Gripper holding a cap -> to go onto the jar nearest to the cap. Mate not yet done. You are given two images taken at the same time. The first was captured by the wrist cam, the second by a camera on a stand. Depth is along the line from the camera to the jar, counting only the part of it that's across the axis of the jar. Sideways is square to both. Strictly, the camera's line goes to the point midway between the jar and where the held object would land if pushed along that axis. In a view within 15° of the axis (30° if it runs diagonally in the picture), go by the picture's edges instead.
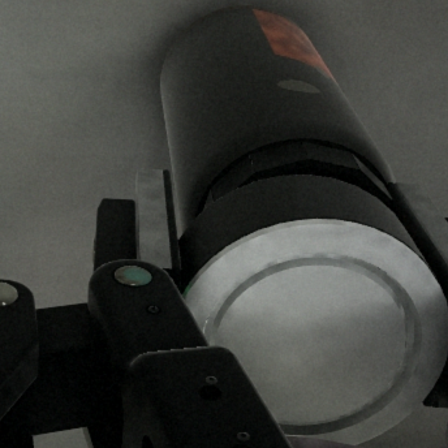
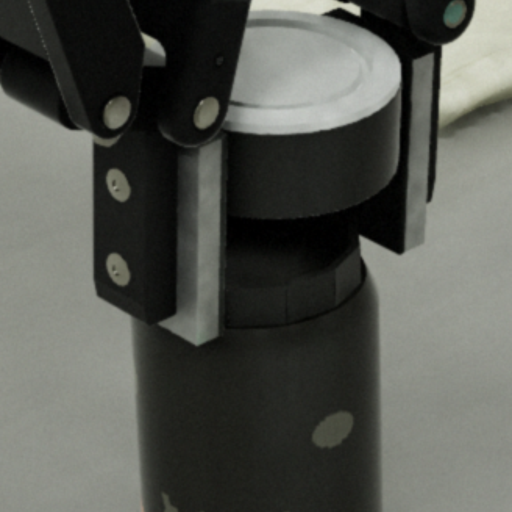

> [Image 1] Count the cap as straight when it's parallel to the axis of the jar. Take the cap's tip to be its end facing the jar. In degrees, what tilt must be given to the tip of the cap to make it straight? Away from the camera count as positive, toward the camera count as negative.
-3.4°
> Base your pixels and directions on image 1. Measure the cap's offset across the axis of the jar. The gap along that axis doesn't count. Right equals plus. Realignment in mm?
4.0 mm
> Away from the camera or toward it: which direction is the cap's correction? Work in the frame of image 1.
Away from the camera.
